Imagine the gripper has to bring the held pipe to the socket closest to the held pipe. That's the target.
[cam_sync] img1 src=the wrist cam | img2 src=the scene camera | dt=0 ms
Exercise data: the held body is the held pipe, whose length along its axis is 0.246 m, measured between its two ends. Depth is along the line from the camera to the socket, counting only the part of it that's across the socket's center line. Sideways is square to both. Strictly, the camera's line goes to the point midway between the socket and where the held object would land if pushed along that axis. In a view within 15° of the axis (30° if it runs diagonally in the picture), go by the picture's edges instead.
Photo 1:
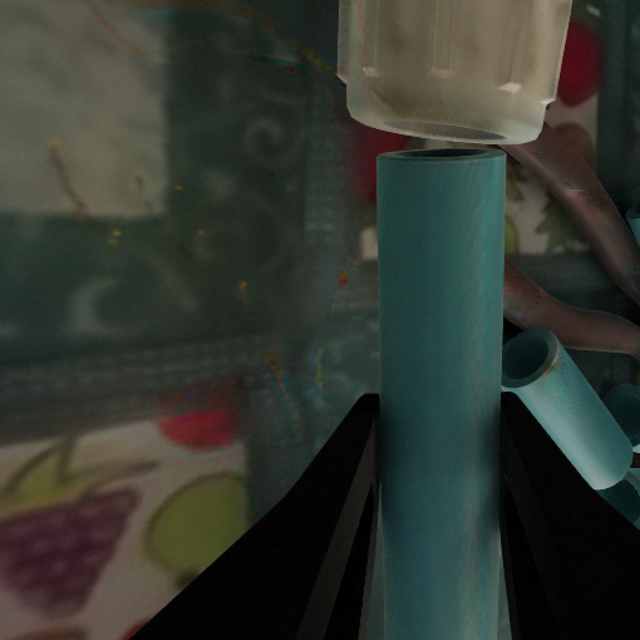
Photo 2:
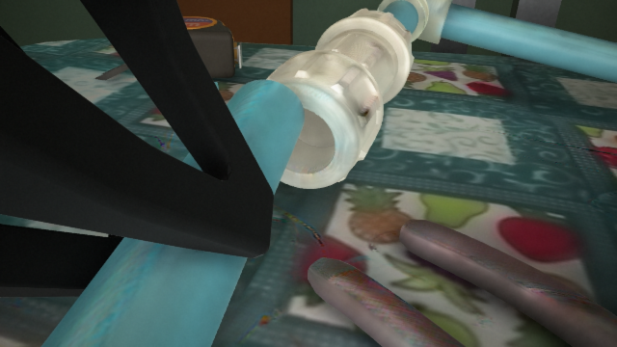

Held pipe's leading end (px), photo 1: [441, 149]
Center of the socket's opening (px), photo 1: [444, 131]
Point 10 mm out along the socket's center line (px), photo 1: [438, 186]
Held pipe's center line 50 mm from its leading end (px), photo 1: [439, 433]
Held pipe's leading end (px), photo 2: [268, 112]
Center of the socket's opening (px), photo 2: [298, 141]
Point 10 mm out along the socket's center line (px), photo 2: [285, 157]
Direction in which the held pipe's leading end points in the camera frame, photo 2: [0.19, -0.55, 0.81]
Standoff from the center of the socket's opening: 4.2 mm
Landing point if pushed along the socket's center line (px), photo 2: [274, 107]
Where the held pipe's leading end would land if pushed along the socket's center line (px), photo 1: [444, 123]
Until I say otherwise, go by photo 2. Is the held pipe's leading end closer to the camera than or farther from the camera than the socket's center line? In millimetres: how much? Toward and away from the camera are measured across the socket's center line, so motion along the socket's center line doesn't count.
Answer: Closer, 3.2 mm
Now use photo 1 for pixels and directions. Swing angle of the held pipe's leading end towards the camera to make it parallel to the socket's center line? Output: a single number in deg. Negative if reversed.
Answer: -7
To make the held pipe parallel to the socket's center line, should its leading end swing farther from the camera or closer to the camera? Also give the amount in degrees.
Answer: Farther, 7°
